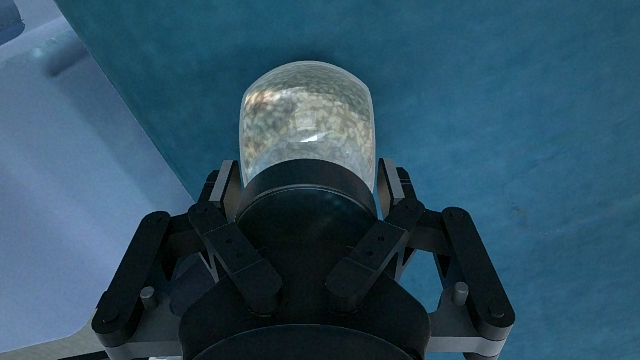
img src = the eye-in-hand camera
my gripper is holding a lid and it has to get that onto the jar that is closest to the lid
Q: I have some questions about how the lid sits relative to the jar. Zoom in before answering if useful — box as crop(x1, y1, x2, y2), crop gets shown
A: crop(180, 100, 440, 360)
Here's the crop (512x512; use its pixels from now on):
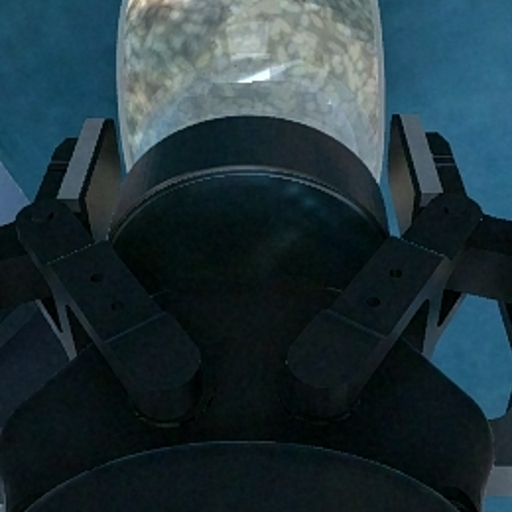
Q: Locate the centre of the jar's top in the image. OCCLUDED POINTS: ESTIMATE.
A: (254, 212)
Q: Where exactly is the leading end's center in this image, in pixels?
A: (251, 227)
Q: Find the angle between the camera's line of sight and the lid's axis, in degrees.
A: 41°
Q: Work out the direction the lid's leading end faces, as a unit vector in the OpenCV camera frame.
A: [-0.01, -0.59, 0.81]
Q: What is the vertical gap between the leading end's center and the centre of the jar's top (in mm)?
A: 2 mm
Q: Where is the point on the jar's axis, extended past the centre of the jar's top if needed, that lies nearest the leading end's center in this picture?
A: (254, 219)
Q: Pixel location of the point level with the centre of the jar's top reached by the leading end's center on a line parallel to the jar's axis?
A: (251, 220)
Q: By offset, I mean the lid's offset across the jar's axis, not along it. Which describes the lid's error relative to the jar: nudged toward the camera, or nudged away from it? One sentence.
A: It's nudged away from the camera.
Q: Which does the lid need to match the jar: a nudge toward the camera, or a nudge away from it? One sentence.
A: It needs a nudge toward the camera.
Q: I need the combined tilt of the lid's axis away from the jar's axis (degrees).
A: 1°
